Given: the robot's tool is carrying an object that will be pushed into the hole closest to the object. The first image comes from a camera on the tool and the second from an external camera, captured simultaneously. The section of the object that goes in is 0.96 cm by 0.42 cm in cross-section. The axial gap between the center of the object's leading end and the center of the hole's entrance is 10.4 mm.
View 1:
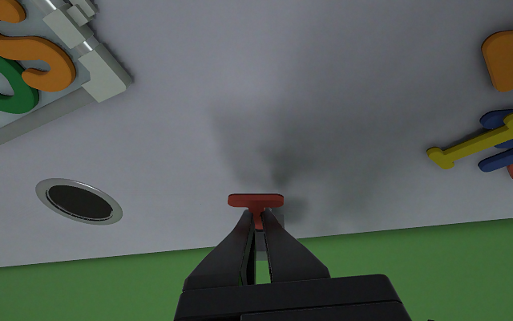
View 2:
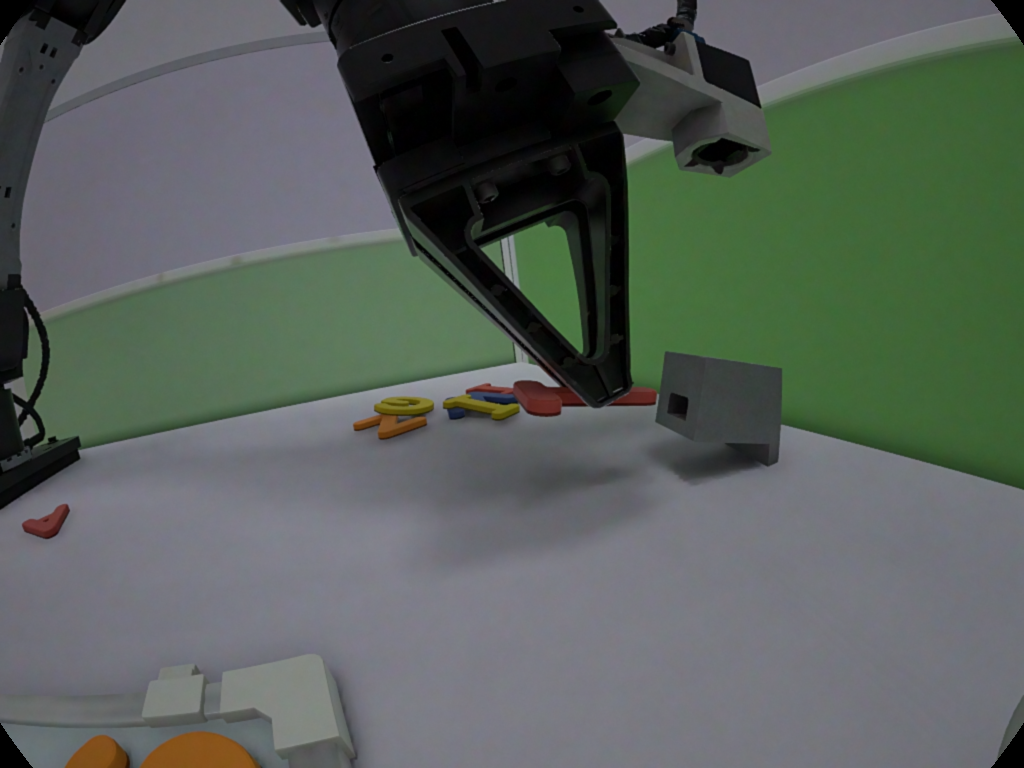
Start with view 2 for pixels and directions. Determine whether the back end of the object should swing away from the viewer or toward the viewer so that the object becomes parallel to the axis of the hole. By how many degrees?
0 deg
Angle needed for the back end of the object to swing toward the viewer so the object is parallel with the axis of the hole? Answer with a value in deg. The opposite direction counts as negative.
0
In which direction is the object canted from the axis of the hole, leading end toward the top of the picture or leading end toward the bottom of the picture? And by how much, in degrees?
5 deg up
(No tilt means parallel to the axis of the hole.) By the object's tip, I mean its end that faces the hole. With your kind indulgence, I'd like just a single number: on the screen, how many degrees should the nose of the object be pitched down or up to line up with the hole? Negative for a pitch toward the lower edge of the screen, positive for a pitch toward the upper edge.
-5°
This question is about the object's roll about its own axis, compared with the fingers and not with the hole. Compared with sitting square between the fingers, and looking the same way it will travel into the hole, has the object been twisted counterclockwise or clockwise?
clockwise
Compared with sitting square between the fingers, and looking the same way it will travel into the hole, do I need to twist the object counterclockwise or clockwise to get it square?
counterclockwise
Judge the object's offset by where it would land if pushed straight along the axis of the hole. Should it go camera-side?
No.
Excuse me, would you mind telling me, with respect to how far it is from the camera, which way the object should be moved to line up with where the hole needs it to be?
Farther from the camera
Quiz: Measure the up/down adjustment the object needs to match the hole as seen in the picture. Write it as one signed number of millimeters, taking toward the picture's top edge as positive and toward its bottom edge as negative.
-3 mm
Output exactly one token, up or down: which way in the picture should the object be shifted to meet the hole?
down
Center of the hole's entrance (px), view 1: (264, 226)
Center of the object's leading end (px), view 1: (260, 226)
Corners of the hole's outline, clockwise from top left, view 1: (255, 221), (273, 221), (273, 231), (255, 232)
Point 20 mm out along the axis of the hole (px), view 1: (262, 217)
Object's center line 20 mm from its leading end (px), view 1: (257, 214)
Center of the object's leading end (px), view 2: (655, 395)
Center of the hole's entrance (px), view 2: (677, 405)
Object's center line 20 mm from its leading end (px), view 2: (596, 396)
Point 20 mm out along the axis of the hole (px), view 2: (624, 401)
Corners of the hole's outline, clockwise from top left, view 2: (670, 391), (689, 398), (685, 421), (667, 413)
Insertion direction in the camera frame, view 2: [0.99, 0.08, 0.15]
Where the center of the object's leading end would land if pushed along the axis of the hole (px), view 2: (682, 398)
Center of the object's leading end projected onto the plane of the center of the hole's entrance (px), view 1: (261, 230)
